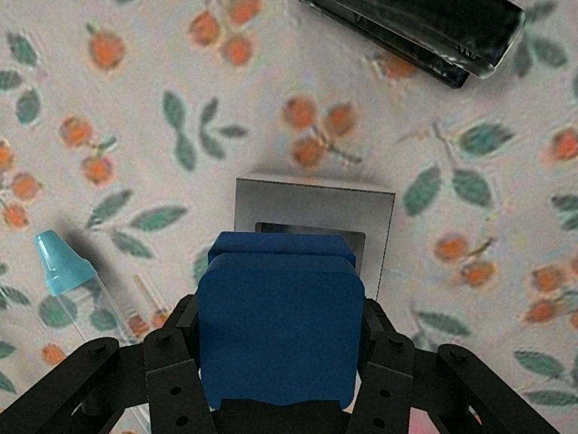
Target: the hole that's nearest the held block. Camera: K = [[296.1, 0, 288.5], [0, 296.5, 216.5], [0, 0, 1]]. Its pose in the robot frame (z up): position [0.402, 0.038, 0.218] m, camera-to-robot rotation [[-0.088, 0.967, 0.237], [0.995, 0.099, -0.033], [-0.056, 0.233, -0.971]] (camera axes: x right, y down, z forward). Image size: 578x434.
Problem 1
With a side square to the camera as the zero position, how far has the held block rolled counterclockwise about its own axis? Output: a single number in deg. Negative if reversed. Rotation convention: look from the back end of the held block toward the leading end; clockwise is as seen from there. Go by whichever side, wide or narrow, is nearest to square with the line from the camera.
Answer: -1
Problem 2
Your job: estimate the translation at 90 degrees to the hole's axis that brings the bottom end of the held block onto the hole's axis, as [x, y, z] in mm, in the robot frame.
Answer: [2.1, 13.9, 0.0]
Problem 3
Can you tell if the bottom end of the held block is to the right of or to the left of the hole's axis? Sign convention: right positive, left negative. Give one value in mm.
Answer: -13.9
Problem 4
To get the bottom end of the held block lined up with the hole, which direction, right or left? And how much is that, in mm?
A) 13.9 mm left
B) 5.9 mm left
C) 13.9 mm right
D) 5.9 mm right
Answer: C
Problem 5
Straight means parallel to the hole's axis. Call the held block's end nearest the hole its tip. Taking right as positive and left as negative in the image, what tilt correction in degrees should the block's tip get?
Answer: 4°
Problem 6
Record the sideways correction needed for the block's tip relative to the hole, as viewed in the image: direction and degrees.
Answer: Right, 4°
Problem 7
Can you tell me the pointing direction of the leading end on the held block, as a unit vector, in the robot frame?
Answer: [0.02, -0.07, -1.00]
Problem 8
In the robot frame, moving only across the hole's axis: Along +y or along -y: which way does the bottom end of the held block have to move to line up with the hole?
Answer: +y
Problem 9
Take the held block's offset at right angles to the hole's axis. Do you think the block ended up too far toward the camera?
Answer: Yes
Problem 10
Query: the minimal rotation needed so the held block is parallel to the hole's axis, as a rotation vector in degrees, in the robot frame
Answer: [4, 1, 0]
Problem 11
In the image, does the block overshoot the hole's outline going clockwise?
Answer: No.
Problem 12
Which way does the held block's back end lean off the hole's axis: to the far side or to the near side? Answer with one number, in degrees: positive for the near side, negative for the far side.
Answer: 1
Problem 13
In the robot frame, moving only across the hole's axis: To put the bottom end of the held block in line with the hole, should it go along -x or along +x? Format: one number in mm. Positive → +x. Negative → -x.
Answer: 2.1
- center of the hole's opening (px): [305, 277]
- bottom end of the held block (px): [280, 288]
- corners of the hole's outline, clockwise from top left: [255, 221], [367, 232], [351, 330], [249, 318]
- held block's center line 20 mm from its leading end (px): [279, 307]
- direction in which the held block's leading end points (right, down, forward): [-0.02, -0.22, 0.97]
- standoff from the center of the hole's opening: 21.3 mm
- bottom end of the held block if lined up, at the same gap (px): [305, 294]
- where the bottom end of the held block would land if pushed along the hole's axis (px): [283, 272]
